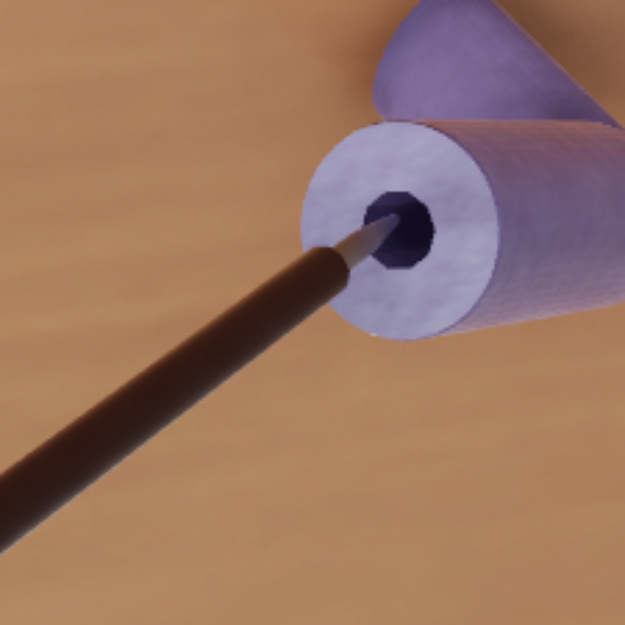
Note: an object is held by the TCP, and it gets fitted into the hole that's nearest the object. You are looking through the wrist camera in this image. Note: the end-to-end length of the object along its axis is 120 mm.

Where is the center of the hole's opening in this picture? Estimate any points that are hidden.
[397, 230]

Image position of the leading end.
[397, 216]

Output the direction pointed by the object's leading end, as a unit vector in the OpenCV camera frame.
[0.51, -0.22, 0.83]

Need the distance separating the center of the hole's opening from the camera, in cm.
21.1 cm

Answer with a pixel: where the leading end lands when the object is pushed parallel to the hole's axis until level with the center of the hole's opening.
[418, 215]

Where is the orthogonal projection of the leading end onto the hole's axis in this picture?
[377, 232]

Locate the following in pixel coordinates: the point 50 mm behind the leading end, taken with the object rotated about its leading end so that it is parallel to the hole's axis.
[62, 241]

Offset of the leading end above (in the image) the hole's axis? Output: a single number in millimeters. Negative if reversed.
1.0

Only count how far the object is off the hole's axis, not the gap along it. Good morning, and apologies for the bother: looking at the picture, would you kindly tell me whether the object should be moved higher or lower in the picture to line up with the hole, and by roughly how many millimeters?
Lower, by 1.0 mm

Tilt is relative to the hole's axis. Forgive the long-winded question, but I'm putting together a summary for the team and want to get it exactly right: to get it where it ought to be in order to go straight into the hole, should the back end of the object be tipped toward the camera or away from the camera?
Toward

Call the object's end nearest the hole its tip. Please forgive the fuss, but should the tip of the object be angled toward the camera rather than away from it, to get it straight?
No

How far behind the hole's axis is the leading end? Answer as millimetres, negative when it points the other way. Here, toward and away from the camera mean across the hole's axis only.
-1.9

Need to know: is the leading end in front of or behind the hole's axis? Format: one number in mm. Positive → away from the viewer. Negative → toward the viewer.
-1.9

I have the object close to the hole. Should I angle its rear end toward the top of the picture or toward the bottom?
Top

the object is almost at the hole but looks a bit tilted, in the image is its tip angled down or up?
its tip is angled up.

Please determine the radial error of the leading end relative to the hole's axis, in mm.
2.1 mm
